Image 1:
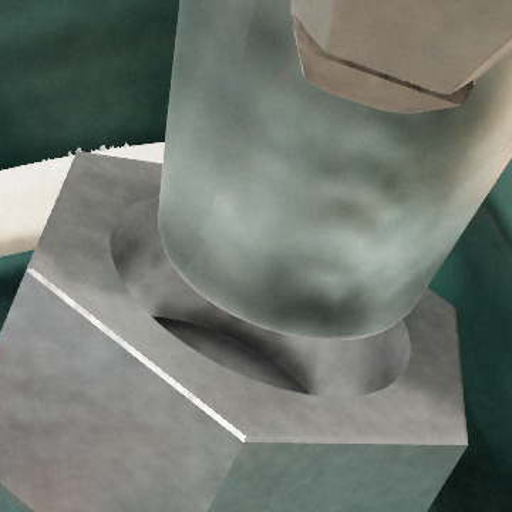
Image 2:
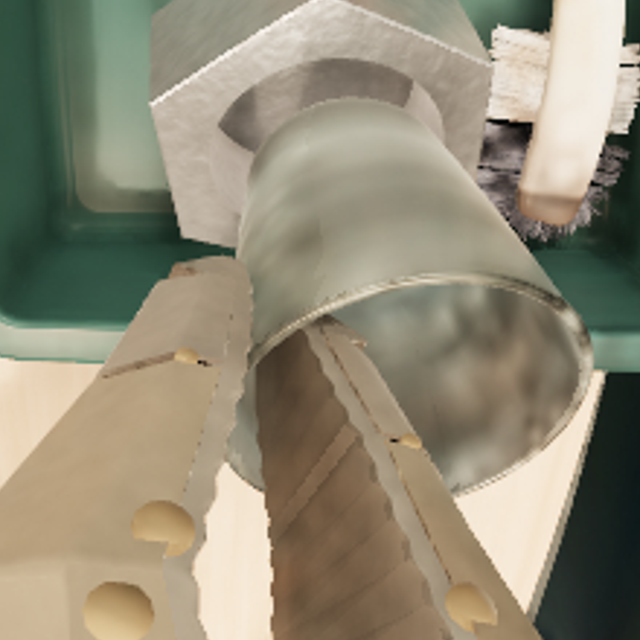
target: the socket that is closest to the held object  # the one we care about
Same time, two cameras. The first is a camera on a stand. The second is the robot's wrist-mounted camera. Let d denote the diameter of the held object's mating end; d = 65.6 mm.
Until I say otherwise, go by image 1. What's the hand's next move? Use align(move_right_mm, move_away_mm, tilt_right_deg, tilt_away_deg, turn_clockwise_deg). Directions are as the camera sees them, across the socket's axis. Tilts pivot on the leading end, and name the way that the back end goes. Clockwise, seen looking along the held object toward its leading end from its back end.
align(-1.4, -6.2, 6, 6, 0)
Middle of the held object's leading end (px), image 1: [288, 259]
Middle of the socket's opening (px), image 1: [265, 289]
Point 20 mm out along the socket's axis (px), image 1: [305, 209]
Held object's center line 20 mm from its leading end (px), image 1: [316, 178]
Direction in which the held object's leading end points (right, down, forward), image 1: [-0.31, 0.78, 0.53]
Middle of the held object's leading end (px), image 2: [346, 180]
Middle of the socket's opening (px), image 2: [328, 156]
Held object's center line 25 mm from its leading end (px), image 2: [362, 238]
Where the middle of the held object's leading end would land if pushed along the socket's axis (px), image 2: [342, 167]
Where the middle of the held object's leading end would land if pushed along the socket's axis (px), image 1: [277, 279]

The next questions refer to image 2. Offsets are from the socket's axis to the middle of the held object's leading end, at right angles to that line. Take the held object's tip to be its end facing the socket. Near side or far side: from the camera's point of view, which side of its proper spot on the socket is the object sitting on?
Far side
